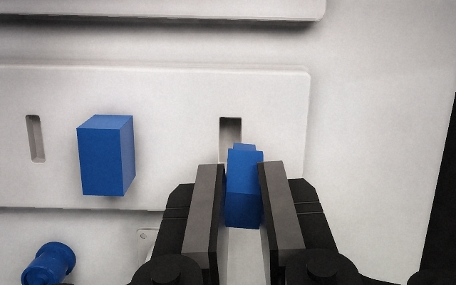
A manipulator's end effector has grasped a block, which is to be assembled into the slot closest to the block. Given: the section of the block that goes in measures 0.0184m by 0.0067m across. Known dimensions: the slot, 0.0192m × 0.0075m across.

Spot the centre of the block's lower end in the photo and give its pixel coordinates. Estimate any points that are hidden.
(241, 171)
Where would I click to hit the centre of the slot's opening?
(230, 145)
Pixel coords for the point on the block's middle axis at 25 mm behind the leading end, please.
(242, 209)
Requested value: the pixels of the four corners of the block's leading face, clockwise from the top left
(233, 142), (255, 144), (249, 199), (228, 197)
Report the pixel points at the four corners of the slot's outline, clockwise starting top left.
(218, 117), (241, 117), (240, 172), (218, 172)
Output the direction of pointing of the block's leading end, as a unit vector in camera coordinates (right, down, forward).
[0.02, -0.31, 0.95]
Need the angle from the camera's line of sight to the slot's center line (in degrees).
19 degrees
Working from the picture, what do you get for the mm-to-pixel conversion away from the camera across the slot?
2.9
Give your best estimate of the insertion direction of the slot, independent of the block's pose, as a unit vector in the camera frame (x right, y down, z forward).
[0.01, -0.32, 0.95]
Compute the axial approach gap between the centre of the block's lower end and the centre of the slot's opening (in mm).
9.9 mm
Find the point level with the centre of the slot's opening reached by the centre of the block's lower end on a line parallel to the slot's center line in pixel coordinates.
(241, 160)
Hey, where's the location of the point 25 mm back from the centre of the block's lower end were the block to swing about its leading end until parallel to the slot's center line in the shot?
(244, 210)
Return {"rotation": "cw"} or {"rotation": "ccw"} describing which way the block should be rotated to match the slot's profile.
{"rotation": "ccw"}
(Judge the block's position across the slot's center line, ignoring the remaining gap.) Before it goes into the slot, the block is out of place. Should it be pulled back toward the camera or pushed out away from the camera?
Pulled back
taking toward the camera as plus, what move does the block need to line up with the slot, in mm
+5.2 mm
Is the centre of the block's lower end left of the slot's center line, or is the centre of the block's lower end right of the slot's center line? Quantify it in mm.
right, 3.6 mm
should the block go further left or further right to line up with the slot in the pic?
further left
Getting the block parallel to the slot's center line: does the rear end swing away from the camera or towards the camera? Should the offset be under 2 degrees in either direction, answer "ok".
ok
